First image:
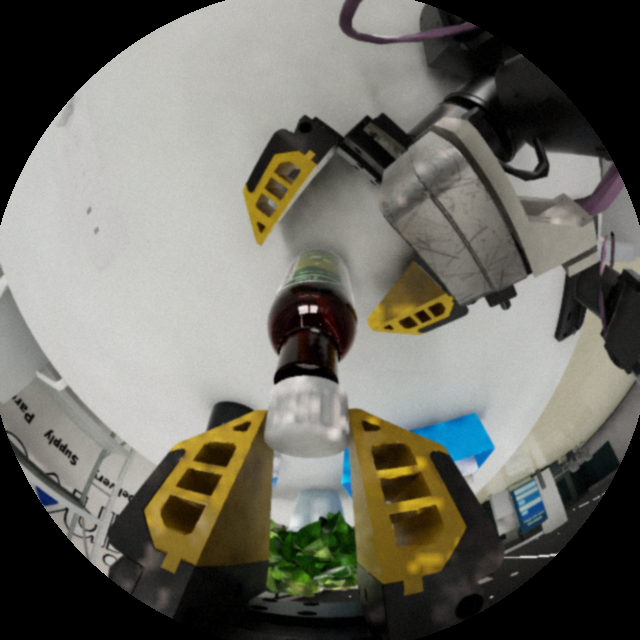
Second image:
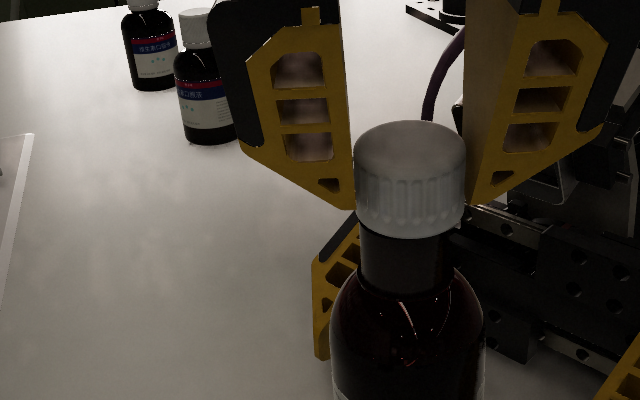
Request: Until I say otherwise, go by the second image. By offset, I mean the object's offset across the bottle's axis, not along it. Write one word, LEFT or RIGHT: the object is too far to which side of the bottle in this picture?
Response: RIGHT
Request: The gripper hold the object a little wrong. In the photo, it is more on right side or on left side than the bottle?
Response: Right side
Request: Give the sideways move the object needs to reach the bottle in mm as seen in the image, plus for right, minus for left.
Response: -1.6 mm
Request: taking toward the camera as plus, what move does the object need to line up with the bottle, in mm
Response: -3.1 mm
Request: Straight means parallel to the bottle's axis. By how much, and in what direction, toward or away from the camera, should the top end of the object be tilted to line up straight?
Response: 5.3° away from the camera
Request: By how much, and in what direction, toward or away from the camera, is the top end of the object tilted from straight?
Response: 5.3° toward the camera
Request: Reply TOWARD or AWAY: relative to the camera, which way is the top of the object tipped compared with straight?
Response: TOWARD
